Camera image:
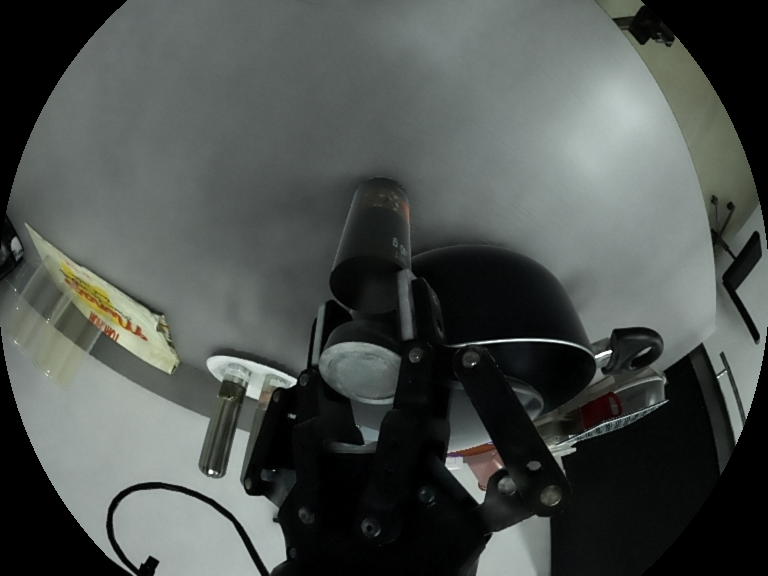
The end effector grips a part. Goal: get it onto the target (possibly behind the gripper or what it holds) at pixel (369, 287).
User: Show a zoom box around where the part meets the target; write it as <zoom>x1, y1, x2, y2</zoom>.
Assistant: <zoom>270, 270, 460, 460</zoom>
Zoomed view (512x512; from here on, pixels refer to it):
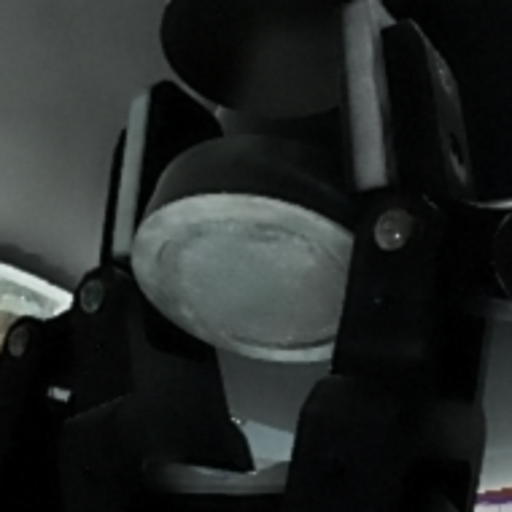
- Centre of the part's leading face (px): x=274, y=229
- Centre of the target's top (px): x=268, y=47
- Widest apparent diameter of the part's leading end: 249 px
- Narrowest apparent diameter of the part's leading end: 160 px
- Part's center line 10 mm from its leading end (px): x=261, y=277
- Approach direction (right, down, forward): [0.06, -0.73, 0.68]
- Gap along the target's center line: 31.9 mm
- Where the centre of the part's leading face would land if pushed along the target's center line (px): x=289, y=81

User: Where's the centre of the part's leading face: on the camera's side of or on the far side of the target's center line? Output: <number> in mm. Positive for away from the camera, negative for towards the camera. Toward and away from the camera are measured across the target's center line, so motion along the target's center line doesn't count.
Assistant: 8.5

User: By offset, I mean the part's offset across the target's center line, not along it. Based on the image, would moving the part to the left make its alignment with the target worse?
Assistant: No

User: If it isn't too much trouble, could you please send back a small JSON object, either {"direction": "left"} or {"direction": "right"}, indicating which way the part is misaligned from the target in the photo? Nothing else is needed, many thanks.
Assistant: {"direction": "right"}

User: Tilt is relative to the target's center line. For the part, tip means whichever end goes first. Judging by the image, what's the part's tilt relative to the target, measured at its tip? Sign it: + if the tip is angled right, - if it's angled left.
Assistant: 8°

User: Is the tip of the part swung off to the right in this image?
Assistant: Yes.

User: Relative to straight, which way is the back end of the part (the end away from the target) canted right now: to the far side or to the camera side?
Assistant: Camera side
